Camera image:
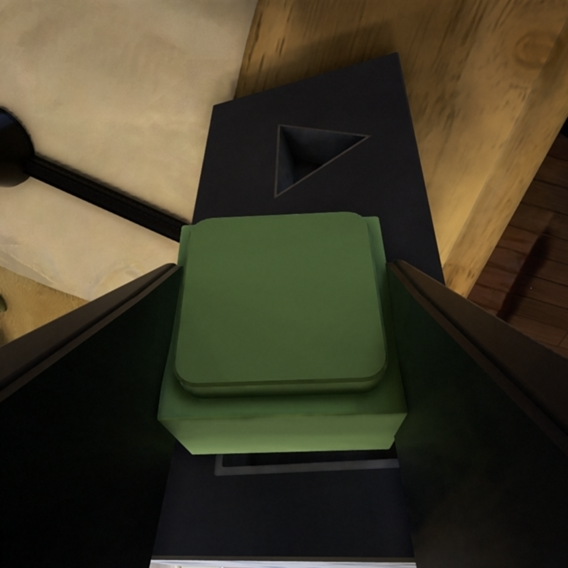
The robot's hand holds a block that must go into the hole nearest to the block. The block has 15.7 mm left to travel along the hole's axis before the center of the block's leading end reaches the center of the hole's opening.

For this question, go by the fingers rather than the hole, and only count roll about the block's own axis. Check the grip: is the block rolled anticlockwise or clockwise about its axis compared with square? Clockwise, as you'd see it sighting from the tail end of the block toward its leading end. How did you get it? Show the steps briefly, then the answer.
Across its leading end, its midline runs from (198, 362) to (378, 356)
Square in the fingers, that would run from (198, 359) to (378, 358)
So it's rolled about 2° anticlockwise
So: anticlockwise

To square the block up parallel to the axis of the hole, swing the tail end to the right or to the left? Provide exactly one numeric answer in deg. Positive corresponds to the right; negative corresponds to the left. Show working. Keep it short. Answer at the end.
Leading end at (287, 359)
20 mm back along its center line: (280, 302)
If it were straight, that would be at (244, 302)
The difference has a component of 35.4 px to the right
At about 6.67 px/mm, that's 35.4 / 6.67 = 5.3 mm
Its tail end leans asin(5.3 / 20) = 15° that way, so its leading end points to the left
So: -15

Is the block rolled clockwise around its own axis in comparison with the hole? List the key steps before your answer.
Across its leading end, its midline runs from (198, 362) to (378, 356)
Matched to the hole, that would run from (198, 359) to (378, 359)
So it's rolled about 2° anticlockwise
So: no

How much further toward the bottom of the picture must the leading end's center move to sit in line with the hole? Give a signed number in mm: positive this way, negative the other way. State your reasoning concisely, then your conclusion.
Leading end at (287, 359), hole at (306, 375)
Gap along the axis ≈ 15.7 mm
Pushed straight in, it lands at (311, 390)
Its miss has a component of 16.4 px toward the bottom of the picture
Scale that way ≈ 4.57 px/mm
Offset = 16.4 / 4.57 = 3.6 mm
So: -3.6
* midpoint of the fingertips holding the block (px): (279, 280)
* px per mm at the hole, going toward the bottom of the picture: 4.5
